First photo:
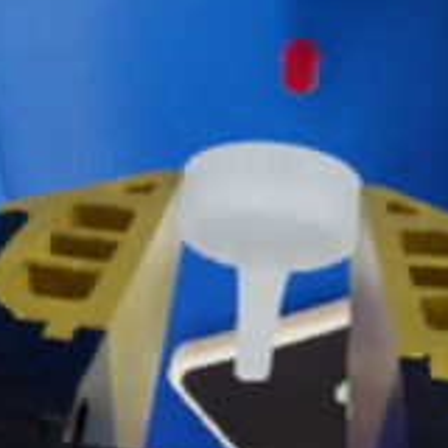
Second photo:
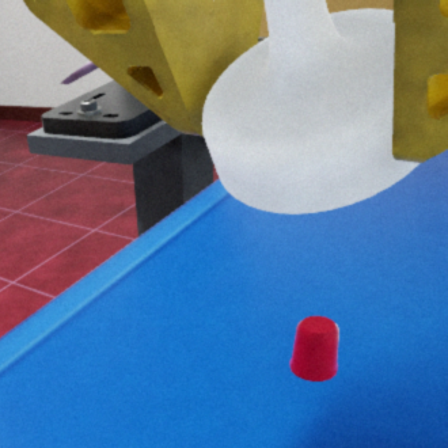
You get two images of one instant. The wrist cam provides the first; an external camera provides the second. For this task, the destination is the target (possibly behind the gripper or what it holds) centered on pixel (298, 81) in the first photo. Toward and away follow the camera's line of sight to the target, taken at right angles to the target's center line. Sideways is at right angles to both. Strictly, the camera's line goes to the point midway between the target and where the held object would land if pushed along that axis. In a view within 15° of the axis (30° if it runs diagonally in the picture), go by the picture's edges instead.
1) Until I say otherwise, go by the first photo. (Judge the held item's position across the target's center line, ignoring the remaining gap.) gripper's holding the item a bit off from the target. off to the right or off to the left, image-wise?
to the left
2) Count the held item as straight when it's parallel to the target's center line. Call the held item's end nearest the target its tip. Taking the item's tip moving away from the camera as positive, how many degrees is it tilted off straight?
-26°
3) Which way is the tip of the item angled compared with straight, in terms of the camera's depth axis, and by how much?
Toward the camera, 26°
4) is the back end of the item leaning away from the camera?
yes
